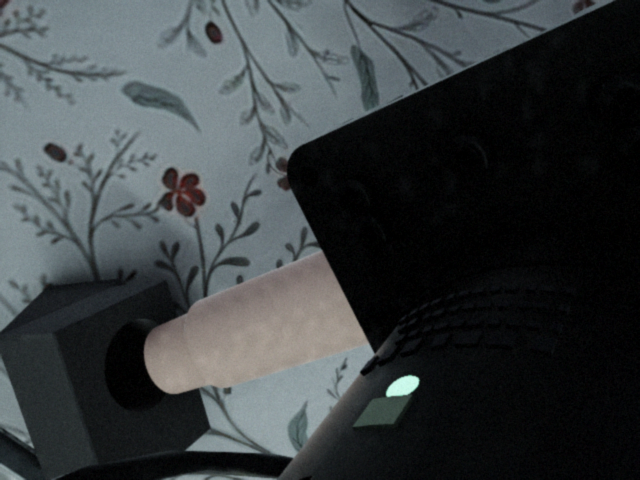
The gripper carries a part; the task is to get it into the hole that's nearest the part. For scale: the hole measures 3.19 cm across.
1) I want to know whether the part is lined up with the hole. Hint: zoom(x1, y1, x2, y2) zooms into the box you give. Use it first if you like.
zoom(0, 90, 390, 480)
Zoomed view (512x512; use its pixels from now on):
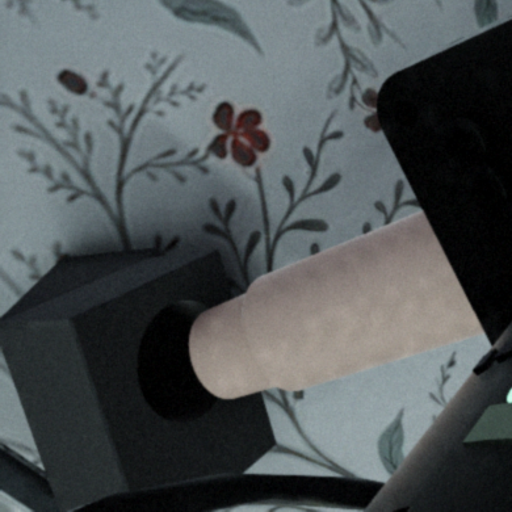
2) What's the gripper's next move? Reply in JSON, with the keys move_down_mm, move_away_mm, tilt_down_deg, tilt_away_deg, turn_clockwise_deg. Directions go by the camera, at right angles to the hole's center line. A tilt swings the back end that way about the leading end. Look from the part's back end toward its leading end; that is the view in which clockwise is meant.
{"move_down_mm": 1.3, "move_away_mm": -5.6, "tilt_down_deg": 14, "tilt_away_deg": -6, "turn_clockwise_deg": 0}
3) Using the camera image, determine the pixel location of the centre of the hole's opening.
[186, 360]
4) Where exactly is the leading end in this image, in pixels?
[219, 354]
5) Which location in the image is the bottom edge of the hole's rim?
[184, 422]
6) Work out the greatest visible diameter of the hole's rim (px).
122 px
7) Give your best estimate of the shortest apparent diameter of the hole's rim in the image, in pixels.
92 px
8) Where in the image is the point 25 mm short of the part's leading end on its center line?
[294, 327]
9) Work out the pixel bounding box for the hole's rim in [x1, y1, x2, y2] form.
[137, 300, 229, 422]
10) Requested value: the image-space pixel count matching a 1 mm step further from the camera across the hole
2.9
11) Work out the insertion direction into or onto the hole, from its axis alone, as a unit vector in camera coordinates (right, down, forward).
[-0.86, 0.13, 0.50]
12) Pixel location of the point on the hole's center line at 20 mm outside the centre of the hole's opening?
[241, 359]
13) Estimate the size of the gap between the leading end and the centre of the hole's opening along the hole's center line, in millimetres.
6.3 mm
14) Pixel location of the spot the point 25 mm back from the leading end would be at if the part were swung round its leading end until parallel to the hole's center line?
[290, 352]
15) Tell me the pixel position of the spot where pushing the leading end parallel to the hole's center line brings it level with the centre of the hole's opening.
[202, 355]
